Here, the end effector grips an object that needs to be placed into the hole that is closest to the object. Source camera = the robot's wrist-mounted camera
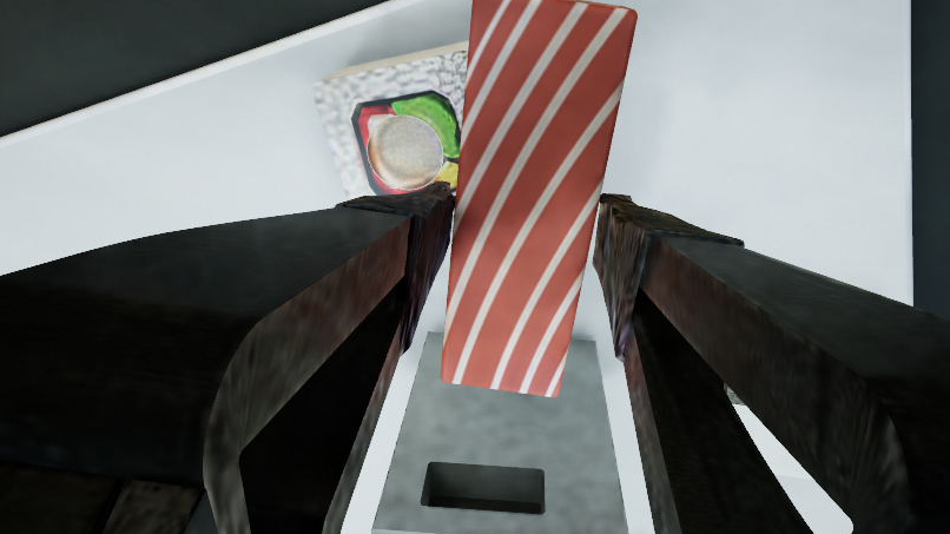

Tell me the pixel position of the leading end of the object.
(500, 376)
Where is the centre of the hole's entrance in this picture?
(484, 486)
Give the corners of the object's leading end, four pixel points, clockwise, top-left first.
(446, 353), (557, 368), (558, 400), (439, 383)
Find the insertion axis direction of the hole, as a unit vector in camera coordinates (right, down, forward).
[-0.01, 0.90, 0.44]
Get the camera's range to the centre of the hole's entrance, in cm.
14.0 cm
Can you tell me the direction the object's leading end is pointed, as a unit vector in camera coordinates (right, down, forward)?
[-0.11, 0.89, 0.45]
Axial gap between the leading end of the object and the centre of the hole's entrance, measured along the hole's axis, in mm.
24.4 mm
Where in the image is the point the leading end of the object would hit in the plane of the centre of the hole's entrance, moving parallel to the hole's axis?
(497, 460)
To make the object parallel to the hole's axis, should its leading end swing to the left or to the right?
right
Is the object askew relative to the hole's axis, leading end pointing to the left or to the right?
left
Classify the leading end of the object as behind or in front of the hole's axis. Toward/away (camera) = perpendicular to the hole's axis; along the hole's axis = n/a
behind
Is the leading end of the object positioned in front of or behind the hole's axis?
behind
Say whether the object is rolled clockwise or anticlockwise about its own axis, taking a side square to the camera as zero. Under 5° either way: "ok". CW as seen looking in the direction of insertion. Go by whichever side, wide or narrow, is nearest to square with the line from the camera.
ok
